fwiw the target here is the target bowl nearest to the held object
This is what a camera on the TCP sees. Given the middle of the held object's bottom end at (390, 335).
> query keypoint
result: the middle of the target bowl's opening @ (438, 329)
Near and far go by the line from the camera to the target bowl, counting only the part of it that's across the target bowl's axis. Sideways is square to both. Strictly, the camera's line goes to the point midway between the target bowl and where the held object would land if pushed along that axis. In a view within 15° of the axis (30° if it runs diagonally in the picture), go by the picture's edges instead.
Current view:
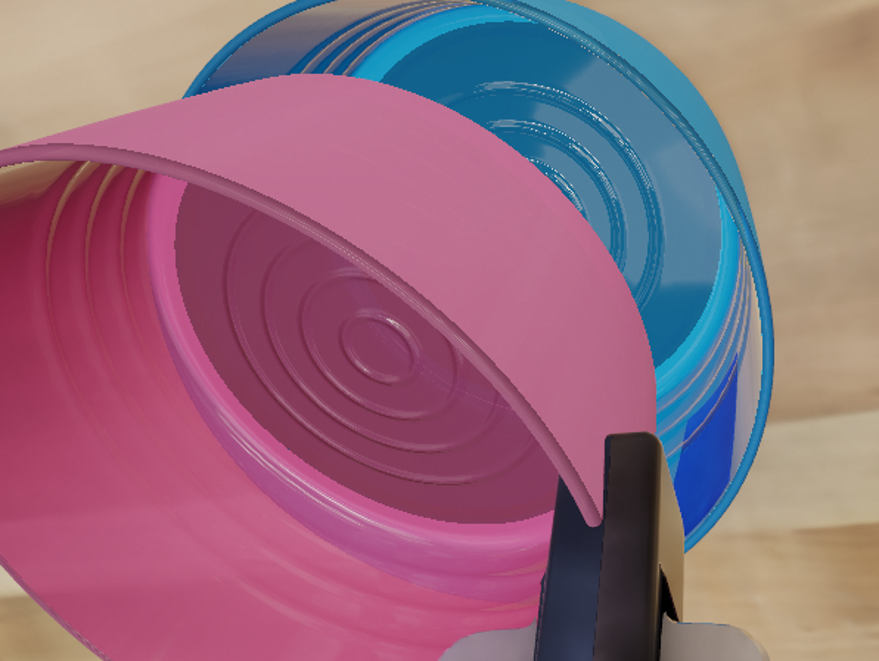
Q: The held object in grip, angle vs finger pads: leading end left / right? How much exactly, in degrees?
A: Right, 14°

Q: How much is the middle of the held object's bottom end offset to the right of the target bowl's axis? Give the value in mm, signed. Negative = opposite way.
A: -5.5

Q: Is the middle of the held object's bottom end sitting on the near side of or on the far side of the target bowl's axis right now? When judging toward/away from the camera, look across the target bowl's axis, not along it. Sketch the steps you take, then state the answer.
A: Leading end at (390, 335), target bowl at (438, 329)
Gap along the axis ≈ 12.3 mm
Pushed straight in, it lands at (419, 304)
Its miss has a component of 6.1 px to the near side
Scale that way ≈ 4.63 px/mm
Offset = 6.1 / 4.63 = 1.3 mm
=> Near side

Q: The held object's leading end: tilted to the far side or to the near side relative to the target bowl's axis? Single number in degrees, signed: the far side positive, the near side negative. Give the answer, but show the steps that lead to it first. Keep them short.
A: Leading end at (390, 335)
50 mm back along its center line: (229, 536)
If it were straight, that would be at (239, 495)
The difference has a component of 42.3 px to the far side
At about 4.93 px/mm, that's 42.3 / 4.93 = 8.6 mm
Its back end leans asin(8.6 / 50) = 10° that way, so its leading end points to the near side
=> -10
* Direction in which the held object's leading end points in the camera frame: [0.40, -0.62, 0.68]
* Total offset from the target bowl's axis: 5.6 mm
